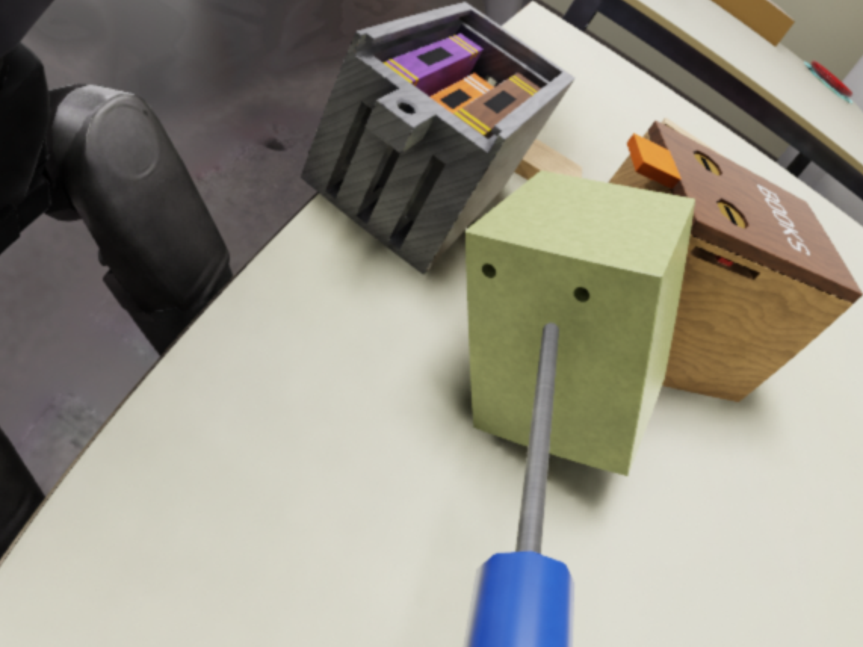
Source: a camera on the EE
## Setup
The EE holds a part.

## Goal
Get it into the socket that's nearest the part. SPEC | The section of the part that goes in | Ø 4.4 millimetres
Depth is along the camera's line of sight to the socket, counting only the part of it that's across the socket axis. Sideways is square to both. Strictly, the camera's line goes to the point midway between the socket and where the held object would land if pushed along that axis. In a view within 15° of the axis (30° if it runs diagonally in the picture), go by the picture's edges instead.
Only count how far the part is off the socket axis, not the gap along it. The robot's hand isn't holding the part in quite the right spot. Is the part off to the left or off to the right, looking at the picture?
It's off to the left.
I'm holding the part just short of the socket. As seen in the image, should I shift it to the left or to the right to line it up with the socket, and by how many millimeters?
To the right, 2 mm
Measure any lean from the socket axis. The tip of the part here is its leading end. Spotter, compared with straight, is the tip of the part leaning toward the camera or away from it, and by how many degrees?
Away from the camera, 10°
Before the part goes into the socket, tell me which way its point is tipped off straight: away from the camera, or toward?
Away
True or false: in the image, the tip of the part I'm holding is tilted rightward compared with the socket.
False
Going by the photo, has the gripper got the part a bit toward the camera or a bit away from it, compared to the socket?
A bit away from the camera, 3 mm.
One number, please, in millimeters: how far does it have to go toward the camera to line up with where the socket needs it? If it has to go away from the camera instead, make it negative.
+3 mm
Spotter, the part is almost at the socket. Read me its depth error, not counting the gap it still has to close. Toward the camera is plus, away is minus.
-3 mm
